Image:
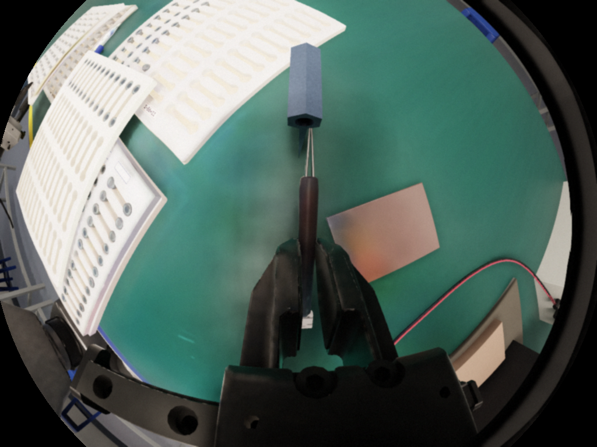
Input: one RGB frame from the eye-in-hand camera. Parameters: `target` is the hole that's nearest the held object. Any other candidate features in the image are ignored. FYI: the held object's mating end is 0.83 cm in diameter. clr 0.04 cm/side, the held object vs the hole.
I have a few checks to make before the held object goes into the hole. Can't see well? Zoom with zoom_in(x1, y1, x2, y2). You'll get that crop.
zoom_in(260, 90, 360, 190)
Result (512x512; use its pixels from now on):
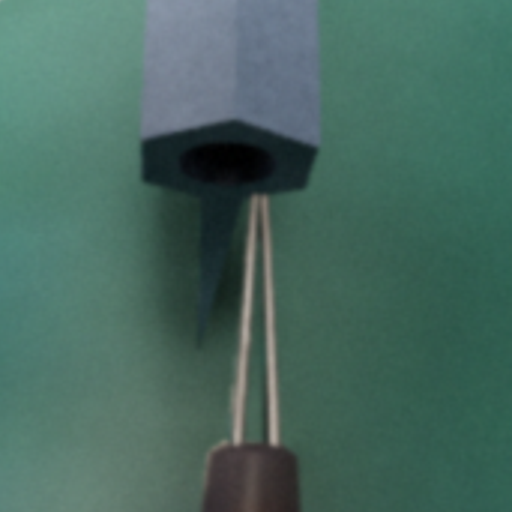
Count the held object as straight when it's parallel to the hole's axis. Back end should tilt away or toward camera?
toward
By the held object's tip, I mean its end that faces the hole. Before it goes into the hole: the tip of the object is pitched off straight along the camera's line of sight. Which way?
Toward the lens
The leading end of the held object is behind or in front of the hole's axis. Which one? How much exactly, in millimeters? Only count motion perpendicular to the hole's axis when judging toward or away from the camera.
5.3 mm in front
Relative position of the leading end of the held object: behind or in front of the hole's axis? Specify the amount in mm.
5.3 mm in front
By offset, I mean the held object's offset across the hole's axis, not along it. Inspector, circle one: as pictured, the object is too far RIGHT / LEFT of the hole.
Right
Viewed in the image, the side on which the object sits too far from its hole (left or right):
Right
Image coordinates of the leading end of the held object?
(259, 194)
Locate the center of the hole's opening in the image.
(227, 164)
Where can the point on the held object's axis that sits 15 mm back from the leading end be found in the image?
(255, 363)
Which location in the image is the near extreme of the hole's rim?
(226, 142)
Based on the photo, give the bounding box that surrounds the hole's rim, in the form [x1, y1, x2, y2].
[177, 142, 277, 184]
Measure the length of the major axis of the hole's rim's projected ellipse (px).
100
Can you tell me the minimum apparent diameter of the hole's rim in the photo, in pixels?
43
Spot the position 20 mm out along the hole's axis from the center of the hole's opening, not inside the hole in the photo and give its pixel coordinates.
(224, 366)
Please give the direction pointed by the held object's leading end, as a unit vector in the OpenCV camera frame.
[0.02, -0.96, -0.26]
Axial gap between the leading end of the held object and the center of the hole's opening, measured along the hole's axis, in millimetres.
5.5 mm
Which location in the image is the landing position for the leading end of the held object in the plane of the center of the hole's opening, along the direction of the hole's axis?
(260, 139)
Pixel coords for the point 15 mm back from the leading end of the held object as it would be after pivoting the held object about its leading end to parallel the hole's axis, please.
(258, 356)
